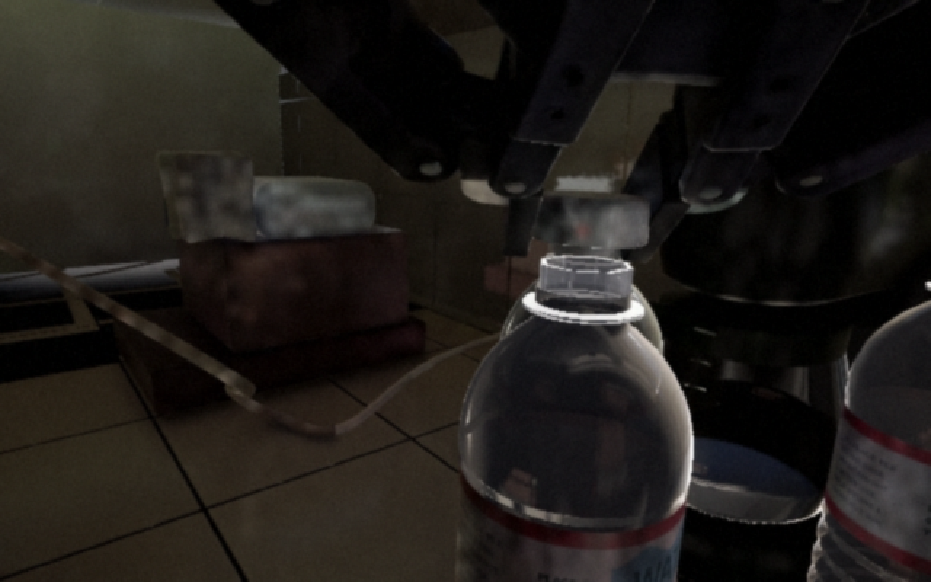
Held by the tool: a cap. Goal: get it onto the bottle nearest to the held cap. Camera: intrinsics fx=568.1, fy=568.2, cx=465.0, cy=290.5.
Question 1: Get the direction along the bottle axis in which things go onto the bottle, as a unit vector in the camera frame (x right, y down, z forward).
[-0.03, 0.97, 0.24]

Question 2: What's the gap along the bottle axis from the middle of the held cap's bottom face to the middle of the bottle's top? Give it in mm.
6.4 mm

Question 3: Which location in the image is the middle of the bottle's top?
[585, 263]

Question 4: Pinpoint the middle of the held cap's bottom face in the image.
[587, 238]

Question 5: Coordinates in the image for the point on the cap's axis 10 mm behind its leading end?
[590, 200]

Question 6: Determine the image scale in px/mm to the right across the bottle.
3.9

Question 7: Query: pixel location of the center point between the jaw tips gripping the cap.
[573, 228]

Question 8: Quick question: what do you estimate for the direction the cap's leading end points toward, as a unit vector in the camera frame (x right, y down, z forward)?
[-0.04, 0.97, 0.25]

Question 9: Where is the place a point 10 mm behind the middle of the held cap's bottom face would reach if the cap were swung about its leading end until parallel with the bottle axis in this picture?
[590, 199]

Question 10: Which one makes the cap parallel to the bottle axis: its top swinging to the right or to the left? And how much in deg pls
Left, 1°

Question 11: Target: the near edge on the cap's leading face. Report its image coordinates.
[586, 248]

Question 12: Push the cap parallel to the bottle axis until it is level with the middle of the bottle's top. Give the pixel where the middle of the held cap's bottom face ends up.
[585, 263]
